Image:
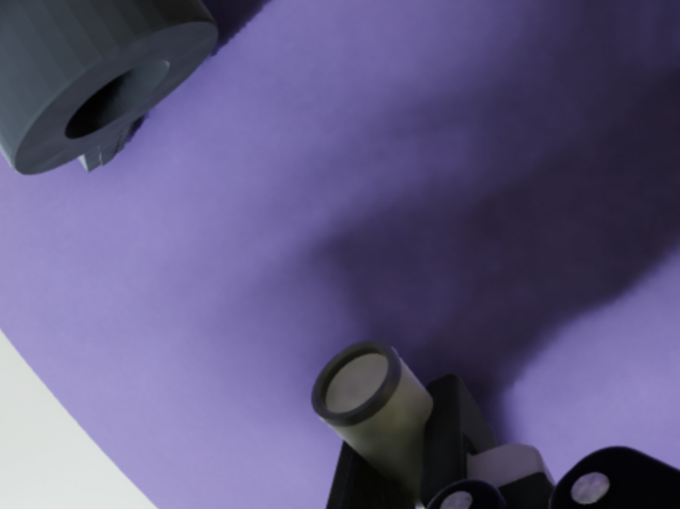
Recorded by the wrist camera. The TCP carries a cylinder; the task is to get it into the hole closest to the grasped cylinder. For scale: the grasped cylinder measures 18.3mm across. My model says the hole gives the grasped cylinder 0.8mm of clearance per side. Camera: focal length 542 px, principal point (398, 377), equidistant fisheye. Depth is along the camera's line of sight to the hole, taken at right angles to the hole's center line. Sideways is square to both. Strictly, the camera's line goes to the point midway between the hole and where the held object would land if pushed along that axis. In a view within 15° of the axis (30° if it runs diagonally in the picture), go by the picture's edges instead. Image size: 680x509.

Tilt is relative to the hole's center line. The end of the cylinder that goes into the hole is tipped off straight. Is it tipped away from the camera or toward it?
toward
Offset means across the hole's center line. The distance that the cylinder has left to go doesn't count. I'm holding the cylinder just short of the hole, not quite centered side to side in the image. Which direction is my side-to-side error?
Rightward.
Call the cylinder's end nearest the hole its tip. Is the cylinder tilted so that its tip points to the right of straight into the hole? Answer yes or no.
no
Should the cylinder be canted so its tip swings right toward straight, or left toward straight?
Right
